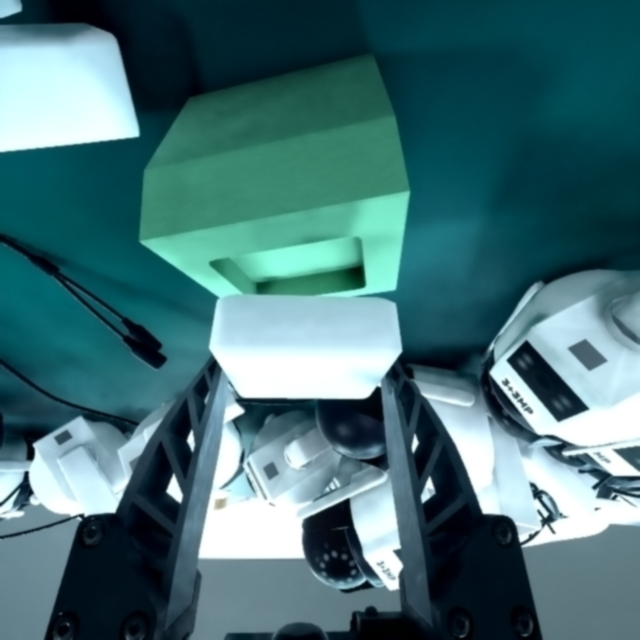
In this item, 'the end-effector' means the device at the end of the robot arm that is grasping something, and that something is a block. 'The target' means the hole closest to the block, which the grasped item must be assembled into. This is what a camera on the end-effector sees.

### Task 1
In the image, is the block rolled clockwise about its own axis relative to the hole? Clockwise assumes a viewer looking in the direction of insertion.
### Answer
yes

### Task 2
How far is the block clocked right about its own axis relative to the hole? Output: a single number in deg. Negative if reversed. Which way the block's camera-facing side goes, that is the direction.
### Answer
14

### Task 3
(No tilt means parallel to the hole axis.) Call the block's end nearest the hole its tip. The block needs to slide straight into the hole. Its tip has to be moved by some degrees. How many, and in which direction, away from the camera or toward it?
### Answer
12 degrees, toward the camera.

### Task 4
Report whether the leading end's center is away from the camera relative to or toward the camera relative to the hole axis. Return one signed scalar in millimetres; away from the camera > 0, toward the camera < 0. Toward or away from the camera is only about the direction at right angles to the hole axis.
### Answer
-15.2

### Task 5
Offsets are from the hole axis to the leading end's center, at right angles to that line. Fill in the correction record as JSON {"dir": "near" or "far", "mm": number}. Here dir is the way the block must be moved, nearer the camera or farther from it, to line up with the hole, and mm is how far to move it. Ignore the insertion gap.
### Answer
{"dir": "far", "mm": 15.2}

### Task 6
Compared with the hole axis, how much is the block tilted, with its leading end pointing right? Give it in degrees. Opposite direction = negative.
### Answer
5
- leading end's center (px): (306, 328)
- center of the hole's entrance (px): (297, 276)
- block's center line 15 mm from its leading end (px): (306, 365)
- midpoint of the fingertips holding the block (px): (307, 339)
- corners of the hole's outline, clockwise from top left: (204, 261), (361, 234), (366, 288), (255, 304)
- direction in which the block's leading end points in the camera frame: [-0.01, -0.88, 0.47]
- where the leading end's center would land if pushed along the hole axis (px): (301, 261)
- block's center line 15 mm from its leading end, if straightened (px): (309, 367)
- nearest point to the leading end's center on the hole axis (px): (302, 337)
